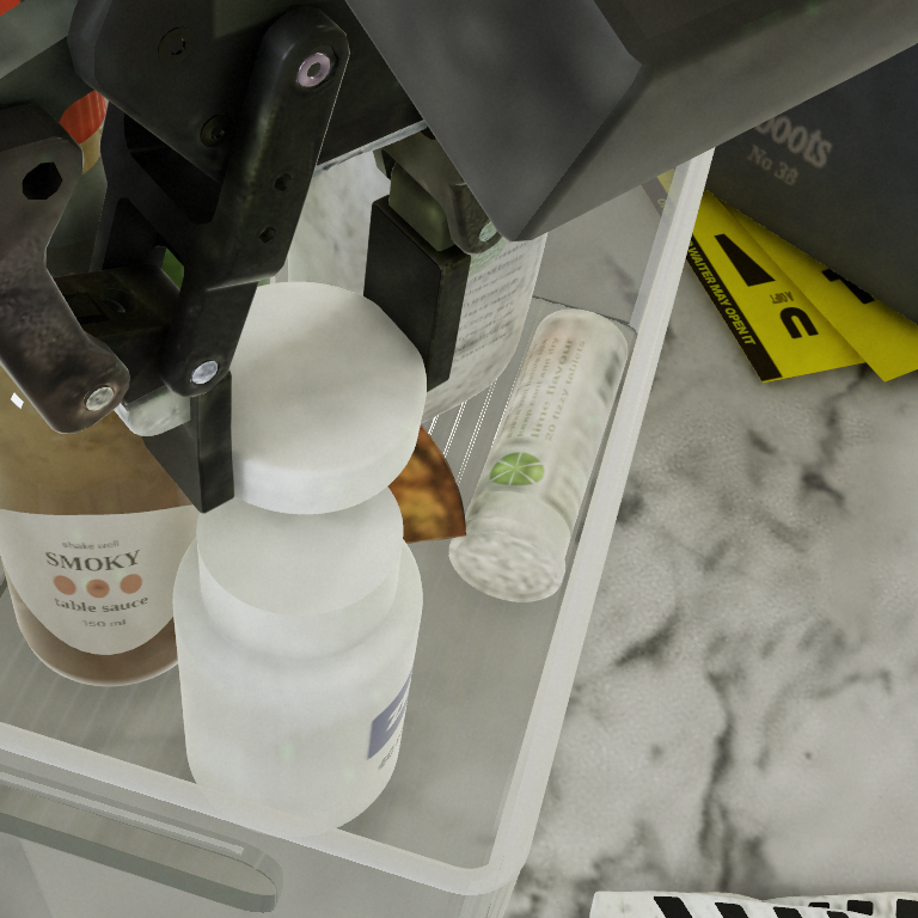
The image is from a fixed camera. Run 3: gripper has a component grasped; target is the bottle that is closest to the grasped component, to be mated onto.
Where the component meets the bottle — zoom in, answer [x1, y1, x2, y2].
[90, 280, 530, 720]
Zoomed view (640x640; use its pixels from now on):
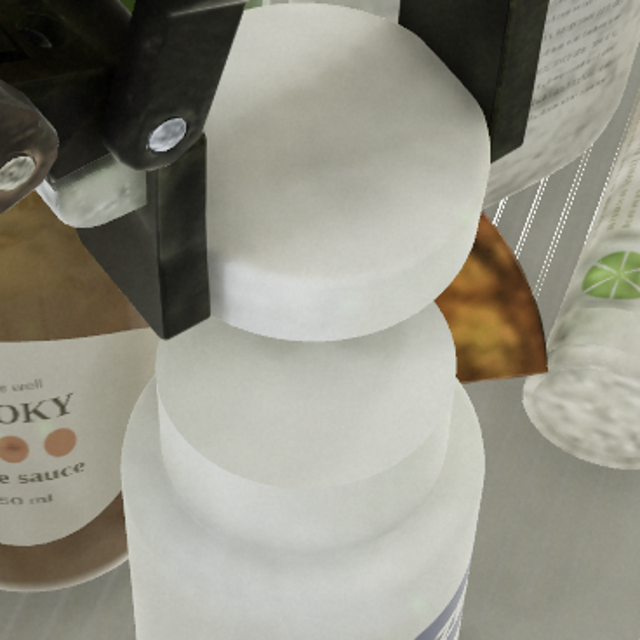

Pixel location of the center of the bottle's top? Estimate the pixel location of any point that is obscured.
[306, 360]

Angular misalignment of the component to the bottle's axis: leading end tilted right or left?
left

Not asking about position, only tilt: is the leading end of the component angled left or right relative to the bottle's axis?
left

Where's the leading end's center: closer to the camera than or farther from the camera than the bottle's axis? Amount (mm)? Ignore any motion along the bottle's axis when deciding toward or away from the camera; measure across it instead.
farther, 17 mm

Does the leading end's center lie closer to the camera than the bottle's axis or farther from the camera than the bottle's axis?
farther

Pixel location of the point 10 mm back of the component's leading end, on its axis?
[311, 151]

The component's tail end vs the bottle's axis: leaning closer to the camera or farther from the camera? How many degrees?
closer, 3°

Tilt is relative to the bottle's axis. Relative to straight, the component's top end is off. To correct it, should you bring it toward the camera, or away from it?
away

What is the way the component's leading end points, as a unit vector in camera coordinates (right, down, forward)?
[-0.15, 0.56, 0.82]

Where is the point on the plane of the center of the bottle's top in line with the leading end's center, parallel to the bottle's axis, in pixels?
[305, 260]
